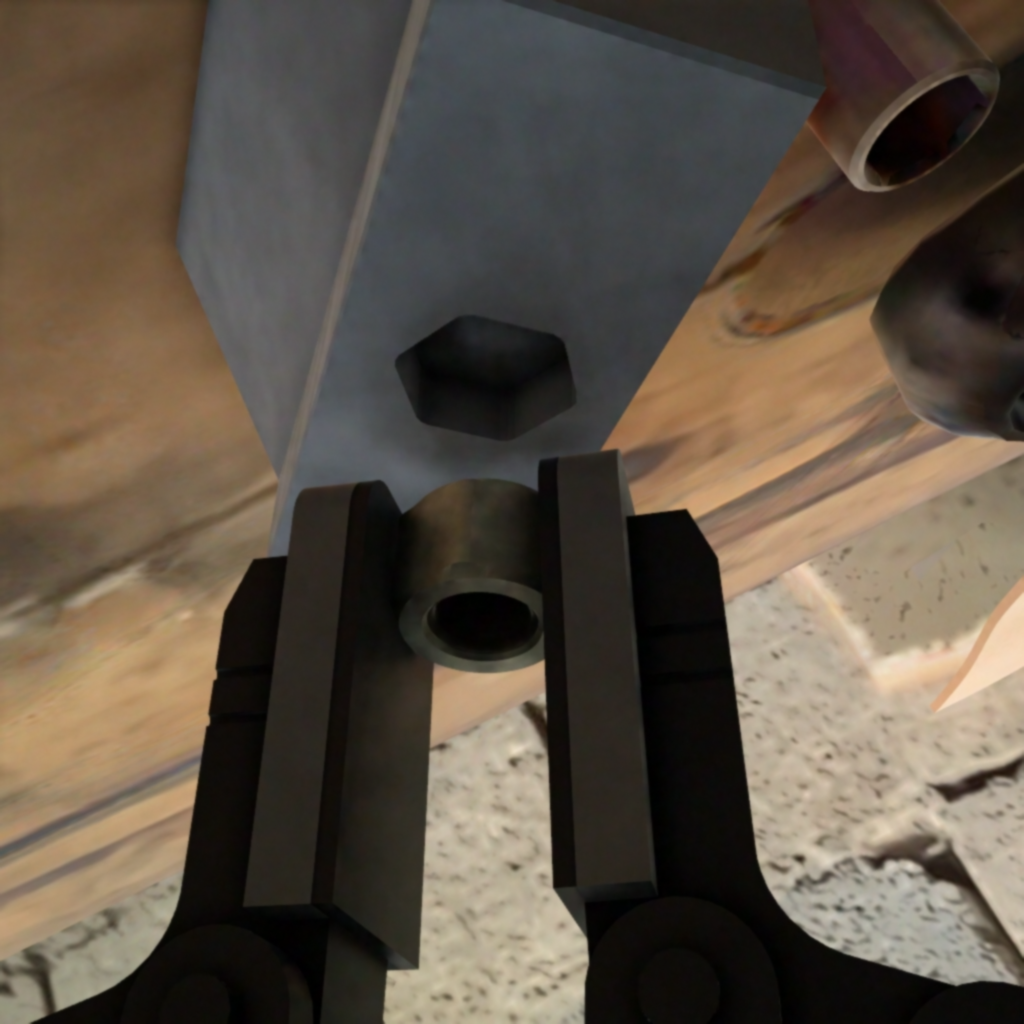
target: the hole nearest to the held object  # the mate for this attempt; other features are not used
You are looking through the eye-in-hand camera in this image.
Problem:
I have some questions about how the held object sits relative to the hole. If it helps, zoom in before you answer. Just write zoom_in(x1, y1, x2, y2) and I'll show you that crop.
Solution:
zoom_in(170, 260, 700, 790)
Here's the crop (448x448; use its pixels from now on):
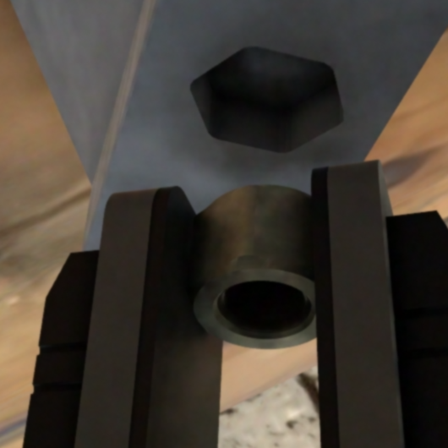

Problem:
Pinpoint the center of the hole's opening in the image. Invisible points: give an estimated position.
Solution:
(268, 102)

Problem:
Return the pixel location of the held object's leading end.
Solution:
(268, 228)

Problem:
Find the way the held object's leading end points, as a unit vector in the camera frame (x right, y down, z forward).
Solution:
[0.03, -0.76, 0.64]

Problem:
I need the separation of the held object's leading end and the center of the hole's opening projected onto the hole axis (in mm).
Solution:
11.0 mm

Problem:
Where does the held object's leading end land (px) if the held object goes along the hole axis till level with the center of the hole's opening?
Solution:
(271, 151)

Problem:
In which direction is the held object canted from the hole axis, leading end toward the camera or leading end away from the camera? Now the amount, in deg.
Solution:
away, 4 degrees

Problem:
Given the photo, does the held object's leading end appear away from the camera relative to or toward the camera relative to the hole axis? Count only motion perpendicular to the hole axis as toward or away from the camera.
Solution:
away

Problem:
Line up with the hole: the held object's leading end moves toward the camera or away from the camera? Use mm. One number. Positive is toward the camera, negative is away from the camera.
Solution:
8.4
